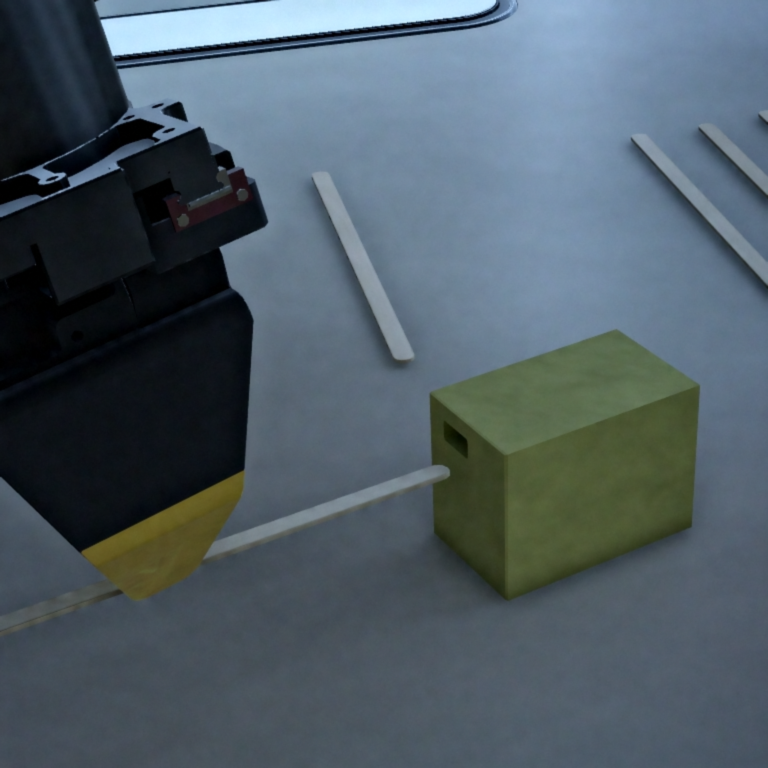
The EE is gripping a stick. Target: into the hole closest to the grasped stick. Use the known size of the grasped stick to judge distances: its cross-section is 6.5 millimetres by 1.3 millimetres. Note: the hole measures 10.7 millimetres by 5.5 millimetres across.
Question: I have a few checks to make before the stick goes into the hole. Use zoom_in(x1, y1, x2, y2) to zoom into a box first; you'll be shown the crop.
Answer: zoom_in(330, 380, 540, 590)
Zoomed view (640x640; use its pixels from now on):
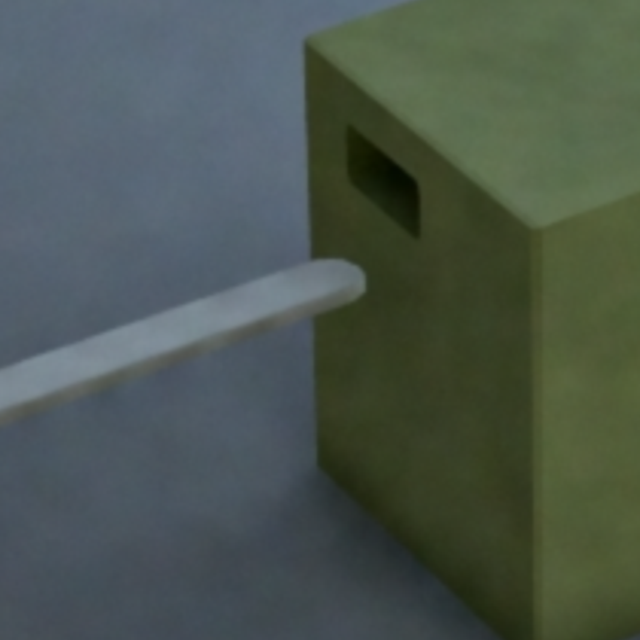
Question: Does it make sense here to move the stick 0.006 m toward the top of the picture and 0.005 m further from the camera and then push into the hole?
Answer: No. Turn the stick 9 degrees clockwise, as seen from its rear end. Then make that move, and slide it straight in.
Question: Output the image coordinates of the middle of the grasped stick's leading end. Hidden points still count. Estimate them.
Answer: (357,271)
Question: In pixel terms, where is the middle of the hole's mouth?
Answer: (382,181)
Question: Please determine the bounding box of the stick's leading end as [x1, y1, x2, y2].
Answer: [338, 252, 377, 291]
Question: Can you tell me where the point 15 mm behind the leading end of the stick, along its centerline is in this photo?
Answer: (185,332)
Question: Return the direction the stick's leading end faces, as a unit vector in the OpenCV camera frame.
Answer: [0.87, -0.28, 0.41]
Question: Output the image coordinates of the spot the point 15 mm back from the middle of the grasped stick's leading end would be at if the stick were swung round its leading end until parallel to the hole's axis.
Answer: (186,333)
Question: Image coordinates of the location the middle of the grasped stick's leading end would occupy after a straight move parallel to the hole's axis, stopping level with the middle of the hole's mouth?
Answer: (437,243)
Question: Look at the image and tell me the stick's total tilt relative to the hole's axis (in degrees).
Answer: 0
